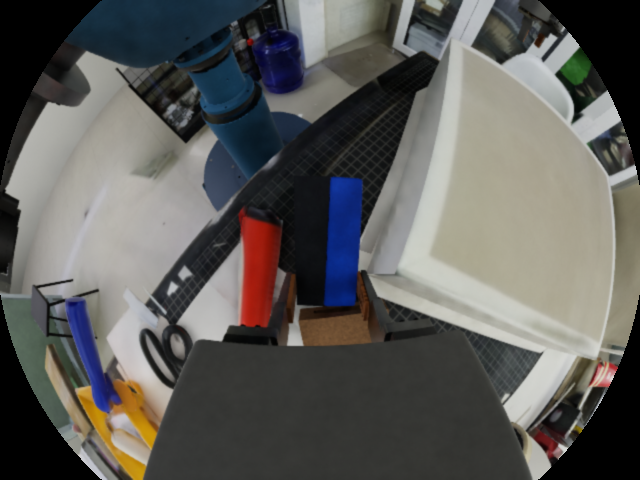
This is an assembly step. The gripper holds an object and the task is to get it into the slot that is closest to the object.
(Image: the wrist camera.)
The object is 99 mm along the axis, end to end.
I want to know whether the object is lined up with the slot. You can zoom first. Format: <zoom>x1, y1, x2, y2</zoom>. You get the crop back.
<zoom>210, 180, 460, 430</zoom>
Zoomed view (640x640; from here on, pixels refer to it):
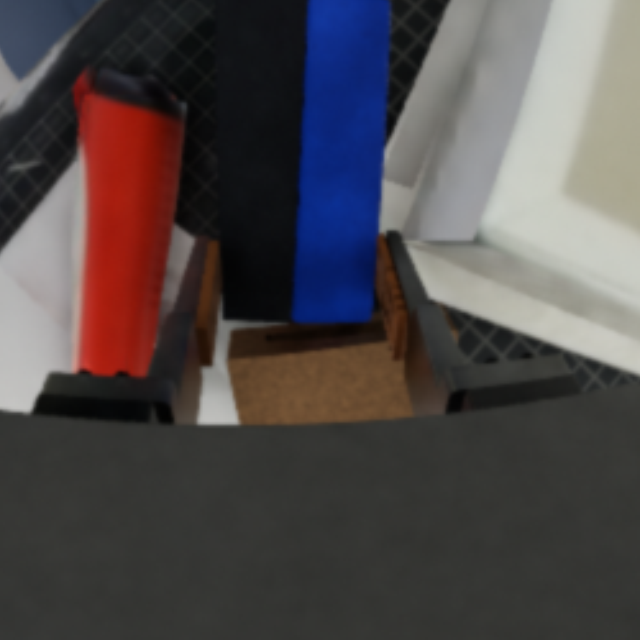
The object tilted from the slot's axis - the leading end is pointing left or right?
Left
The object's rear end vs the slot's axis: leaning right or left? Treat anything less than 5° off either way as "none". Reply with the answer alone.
Right
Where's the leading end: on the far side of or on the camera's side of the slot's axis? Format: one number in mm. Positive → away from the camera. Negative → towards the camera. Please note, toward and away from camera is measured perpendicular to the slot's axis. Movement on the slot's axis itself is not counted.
+1.2
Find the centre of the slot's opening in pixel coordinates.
(341, 331)
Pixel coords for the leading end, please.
(295, 321)
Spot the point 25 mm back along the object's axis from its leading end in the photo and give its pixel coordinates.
(298, 248)
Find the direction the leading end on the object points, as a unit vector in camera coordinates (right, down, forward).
[-0.03, 0.97, 0.23]
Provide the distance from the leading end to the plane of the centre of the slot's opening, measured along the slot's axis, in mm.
4.7
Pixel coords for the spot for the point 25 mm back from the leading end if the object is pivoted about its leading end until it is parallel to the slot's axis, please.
(285, 248)
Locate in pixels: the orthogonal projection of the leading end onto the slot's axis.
(339, 318)
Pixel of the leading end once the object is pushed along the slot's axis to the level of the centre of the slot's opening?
(297, 334)
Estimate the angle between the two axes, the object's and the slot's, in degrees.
9
